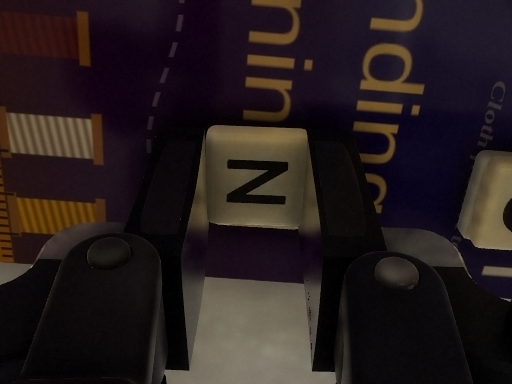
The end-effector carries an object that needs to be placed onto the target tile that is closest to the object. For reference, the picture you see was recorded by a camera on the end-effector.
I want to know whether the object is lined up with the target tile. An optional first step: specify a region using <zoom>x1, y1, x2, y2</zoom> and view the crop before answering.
<zoom>160, 40, 390, 270</zoom>
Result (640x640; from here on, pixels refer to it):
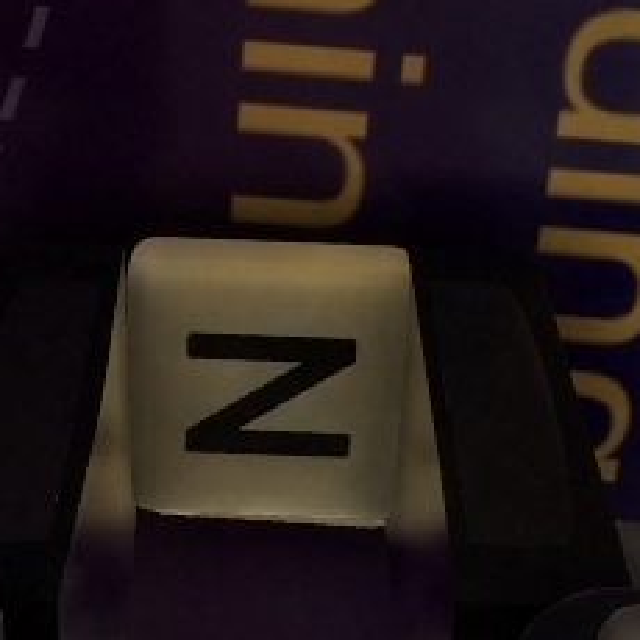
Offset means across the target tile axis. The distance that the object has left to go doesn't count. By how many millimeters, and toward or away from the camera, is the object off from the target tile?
4.7 mm toward the camera.
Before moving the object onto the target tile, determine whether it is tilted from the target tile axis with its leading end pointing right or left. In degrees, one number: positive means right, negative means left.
0
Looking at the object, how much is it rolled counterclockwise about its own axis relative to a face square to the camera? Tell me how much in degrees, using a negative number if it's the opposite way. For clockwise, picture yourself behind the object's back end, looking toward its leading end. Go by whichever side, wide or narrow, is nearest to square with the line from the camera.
-2
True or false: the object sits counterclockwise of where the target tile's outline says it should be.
True.
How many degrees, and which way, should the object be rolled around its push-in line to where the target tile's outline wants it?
2° clockwise.
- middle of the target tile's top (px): (277, 412)
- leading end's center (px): (269, 369)
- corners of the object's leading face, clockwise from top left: (130, 233), (419, 245), (397, 494), (130, 483)
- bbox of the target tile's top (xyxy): [137, 278, 426, 535]
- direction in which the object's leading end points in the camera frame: [0.01, -0.47, 0.88]
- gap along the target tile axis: 2.7 mm
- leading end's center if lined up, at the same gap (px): (277, 429)
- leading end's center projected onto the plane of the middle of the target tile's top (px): (269, 352)
